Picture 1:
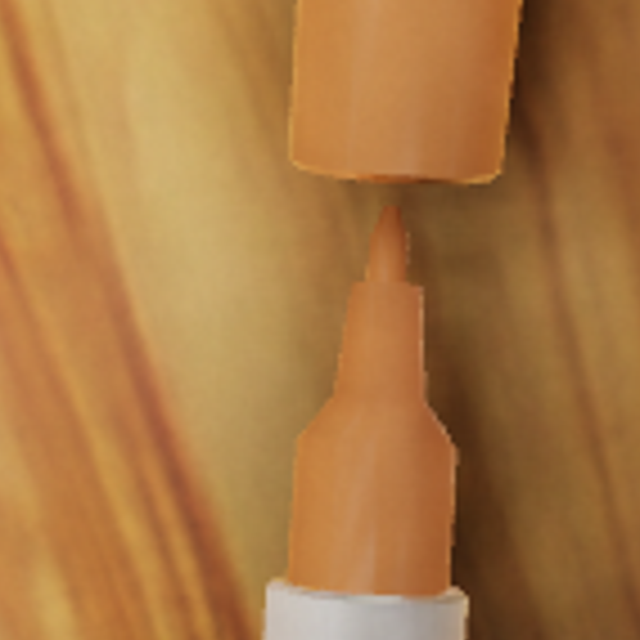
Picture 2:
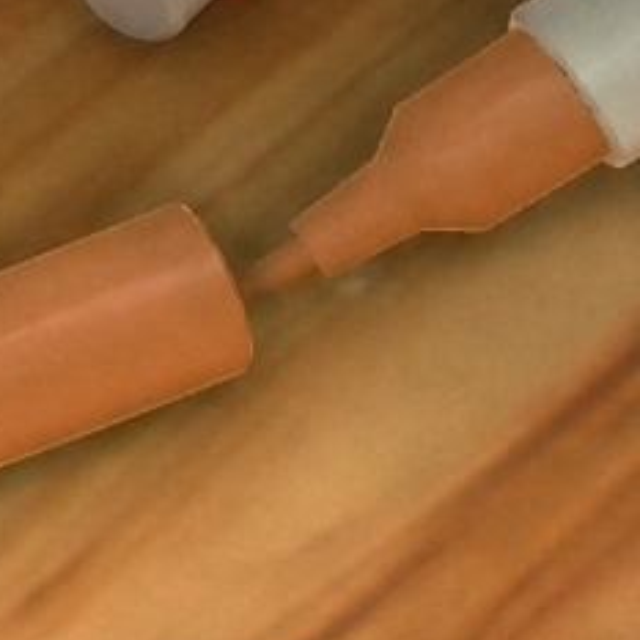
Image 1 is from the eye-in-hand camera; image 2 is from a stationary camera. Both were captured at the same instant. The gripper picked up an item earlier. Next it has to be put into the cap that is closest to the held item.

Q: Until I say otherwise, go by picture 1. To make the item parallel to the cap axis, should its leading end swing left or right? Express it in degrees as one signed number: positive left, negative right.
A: -1
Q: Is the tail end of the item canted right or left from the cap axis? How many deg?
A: right, 1 degree
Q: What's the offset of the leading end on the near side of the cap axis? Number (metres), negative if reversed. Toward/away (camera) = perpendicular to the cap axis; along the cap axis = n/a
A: -0.0022
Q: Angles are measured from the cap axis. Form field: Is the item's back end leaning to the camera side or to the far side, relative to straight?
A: The back end leans 19° to the camera side.
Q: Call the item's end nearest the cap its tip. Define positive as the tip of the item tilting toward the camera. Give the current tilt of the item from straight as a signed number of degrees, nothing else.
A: -19
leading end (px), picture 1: (391, 207)
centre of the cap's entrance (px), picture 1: (394, 171)
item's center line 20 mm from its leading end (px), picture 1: (371, 522)
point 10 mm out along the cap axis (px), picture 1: (380, 332)
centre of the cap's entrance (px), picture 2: (211, 286)
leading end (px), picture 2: (243, 291)
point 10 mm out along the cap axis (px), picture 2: (348, 232)
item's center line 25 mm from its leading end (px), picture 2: (575, 83)
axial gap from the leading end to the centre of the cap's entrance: 0.0024 m
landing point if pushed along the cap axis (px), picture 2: (210, 304)
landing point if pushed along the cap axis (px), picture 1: (394, 167)
